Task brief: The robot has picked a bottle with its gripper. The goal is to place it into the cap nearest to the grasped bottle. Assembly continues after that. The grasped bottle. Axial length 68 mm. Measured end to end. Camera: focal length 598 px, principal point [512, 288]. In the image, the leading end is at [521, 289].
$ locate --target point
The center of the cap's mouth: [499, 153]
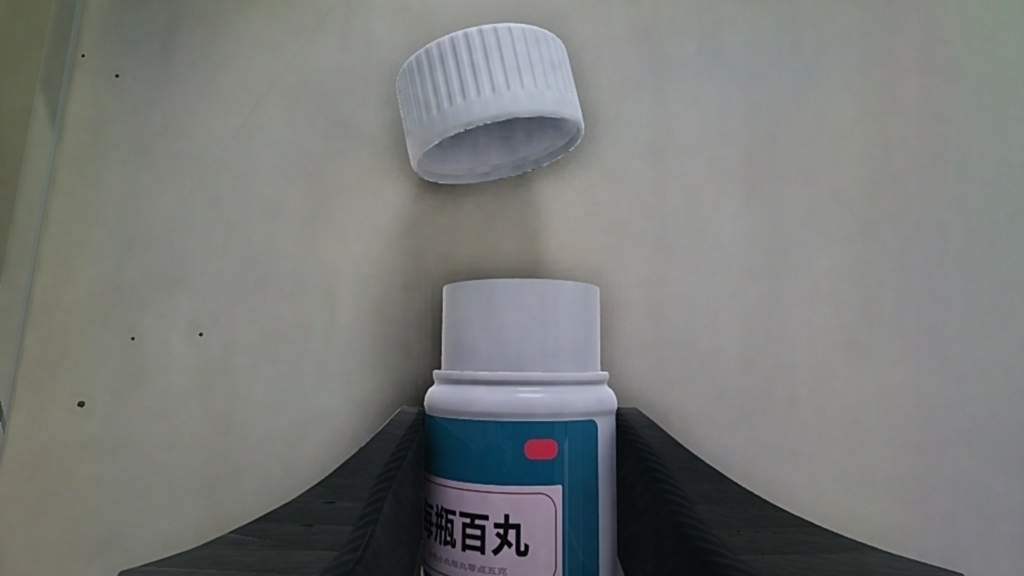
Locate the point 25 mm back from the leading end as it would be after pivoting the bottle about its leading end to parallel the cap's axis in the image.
[549, 416]
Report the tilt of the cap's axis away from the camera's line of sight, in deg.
71 deg
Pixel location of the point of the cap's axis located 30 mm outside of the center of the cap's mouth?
[531, 298]
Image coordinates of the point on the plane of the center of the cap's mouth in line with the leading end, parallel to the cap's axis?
[491, 154]
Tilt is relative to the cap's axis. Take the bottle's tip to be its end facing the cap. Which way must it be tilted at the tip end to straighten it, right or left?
left
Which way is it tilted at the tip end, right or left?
right
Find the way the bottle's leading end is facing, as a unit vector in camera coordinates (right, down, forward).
[0.01, -0.99, 0.13]
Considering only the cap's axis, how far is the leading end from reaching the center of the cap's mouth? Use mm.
28.0 mm
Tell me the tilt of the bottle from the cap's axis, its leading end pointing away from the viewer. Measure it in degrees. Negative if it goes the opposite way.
1
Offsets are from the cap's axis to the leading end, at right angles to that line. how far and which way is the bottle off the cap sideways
1.5 mm left
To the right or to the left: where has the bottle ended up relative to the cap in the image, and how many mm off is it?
To the left, 1.5 mm
